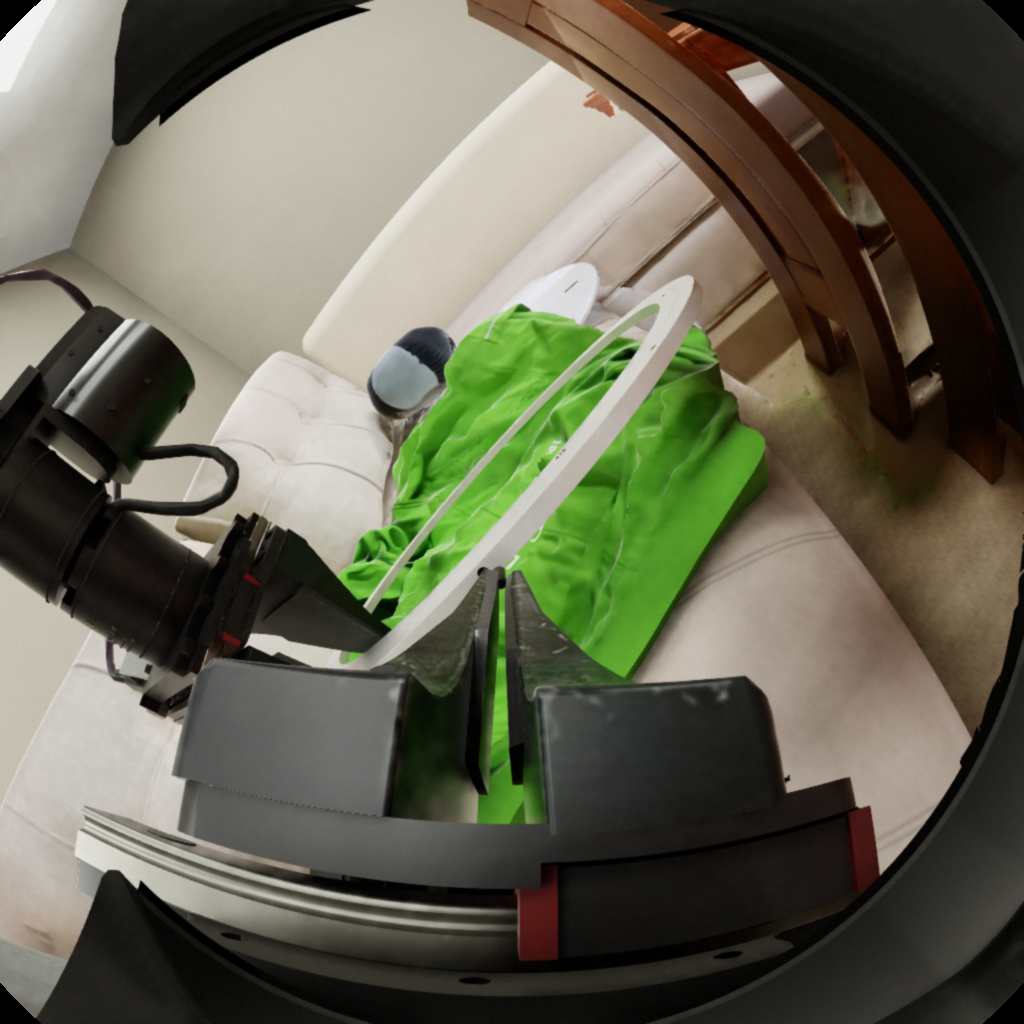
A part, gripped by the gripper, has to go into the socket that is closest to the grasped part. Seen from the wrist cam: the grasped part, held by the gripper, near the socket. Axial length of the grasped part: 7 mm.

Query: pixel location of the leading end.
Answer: (499, 571)
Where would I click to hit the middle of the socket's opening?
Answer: (483, 573)
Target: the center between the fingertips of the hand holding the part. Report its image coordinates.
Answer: (500, 567)
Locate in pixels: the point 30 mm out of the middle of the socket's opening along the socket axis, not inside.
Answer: (480, 610)
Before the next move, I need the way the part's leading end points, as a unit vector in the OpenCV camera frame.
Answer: [-0.05, -0.49, 0.87]
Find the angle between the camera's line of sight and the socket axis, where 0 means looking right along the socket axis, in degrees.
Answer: 21°
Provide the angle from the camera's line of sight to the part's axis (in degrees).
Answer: 37°
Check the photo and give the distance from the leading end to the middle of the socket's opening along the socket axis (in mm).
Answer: 5.5 mm
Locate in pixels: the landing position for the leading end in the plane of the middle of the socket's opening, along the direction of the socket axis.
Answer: (499, 565)
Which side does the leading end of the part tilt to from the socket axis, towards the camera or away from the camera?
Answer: Towards
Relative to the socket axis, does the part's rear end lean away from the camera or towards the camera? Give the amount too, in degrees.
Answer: Away, 16°
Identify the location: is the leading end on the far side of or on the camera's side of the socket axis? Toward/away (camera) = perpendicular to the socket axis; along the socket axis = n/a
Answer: Camera's side
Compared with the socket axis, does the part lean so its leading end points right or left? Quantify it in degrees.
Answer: Left, 2°
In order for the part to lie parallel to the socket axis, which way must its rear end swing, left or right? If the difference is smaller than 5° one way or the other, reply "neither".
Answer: neither
